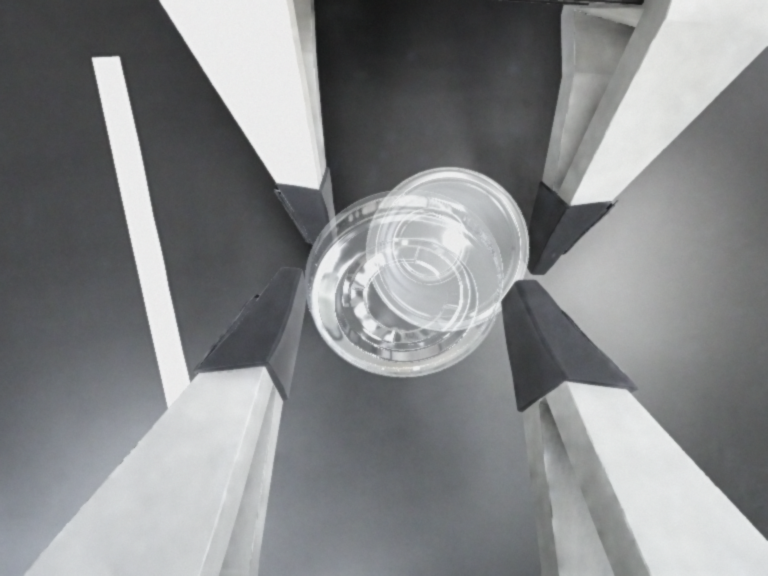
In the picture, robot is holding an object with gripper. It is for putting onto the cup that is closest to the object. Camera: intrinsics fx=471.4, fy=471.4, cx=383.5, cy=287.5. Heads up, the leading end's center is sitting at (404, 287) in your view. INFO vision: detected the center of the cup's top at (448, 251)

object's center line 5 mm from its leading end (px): (405, 298)
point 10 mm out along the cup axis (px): (456, 253)

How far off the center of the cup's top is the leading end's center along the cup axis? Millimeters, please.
Can't tell exactly when looking along the axis: probably 8 to 21 mm. A look from the side would help.
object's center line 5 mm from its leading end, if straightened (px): (405, 290)
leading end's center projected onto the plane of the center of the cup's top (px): (399, 280)
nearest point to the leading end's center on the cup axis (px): (458, 254)

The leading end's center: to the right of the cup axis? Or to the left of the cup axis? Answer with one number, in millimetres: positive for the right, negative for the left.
-13

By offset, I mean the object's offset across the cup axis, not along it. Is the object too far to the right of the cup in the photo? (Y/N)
N

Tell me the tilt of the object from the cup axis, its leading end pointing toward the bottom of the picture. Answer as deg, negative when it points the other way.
-21

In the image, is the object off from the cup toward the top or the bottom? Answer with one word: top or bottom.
bottom

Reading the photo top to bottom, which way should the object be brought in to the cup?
Toward the top
